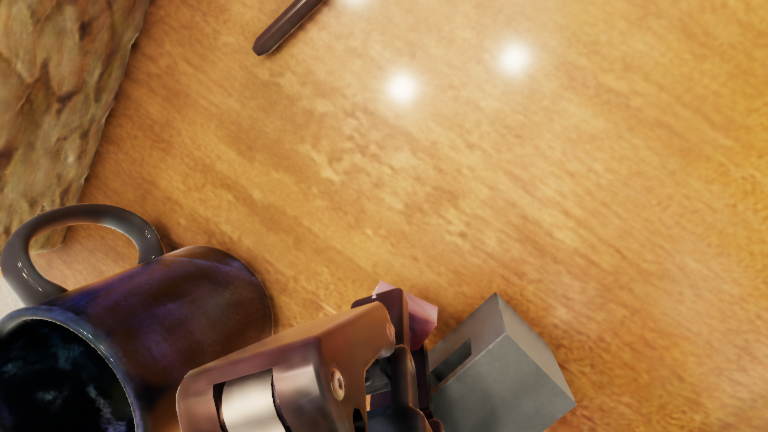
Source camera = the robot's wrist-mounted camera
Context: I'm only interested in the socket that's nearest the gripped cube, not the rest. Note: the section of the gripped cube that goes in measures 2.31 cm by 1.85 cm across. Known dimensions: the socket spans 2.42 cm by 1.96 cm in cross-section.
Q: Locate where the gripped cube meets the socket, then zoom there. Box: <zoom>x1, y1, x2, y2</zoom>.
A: <zoom>370, 292, 510, 432</zoom>
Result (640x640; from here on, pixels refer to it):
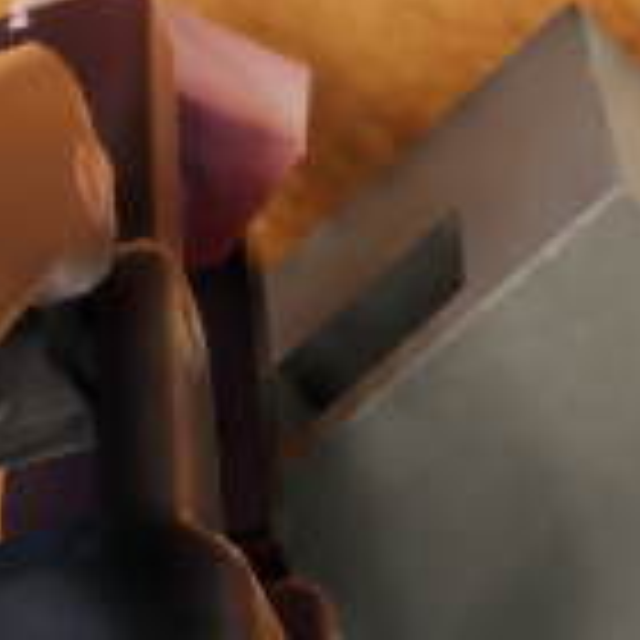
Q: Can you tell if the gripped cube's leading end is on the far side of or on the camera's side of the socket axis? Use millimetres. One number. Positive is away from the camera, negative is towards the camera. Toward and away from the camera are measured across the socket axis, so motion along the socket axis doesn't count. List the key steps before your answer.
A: Leading end at [237, 205], socket at [363, 330]
Gap along the axis ≈ 14.9 mm
Pushed straight in, it lands at [353, 325]
Its miss has a component of 10.7 px away from the camera
Scale that way ≈ 3.17 px/mm
Offset = 10.7 / 3.17 = 3.4 mm
Final answer: 3.4
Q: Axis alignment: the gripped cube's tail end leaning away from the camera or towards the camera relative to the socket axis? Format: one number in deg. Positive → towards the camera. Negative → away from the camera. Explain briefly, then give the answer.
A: If it were straight, the gripped cube would be seen about 79° from end-on
It's seen about 79° from end-on
Its tail end leans 79 - 79 = 0°
Final answer: 0
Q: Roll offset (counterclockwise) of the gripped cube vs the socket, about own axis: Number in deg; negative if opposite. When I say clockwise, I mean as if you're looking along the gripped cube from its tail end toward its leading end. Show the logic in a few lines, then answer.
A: Across its leading end, its midline runs from [168, 300] to [307, 107]
Matched to the socket, that would run from [168, 302] to [307, 105]
So it's rolled about 2° clockwise
Final answer: -2
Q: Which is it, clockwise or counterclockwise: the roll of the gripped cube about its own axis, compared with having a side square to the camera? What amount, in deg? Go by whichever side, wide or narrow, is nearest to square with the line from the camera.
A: clockwise, 23°
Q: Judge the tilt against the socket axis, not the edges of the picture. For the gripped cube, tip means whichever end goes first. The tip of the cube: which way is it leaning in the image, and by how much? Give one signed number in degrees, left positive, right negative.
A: -13°
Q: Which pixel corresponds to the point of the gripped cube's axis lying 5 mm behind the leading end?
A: [190, 175]
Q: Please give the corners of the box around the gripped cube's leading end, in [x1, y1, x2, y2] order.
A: [159, 68, 309, 351]
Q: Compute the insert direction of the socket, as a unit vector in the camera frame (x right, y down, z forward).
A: [0.70, 0.71, -0.05]
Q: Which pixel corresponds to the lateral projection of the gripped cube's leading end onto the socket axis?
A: [244, 208]
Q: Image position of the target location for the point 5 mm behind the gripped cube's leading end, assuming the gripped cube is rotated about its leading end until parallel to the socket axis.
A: [198, 165]
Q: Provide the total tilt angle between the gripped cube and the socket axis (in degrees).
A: 13°
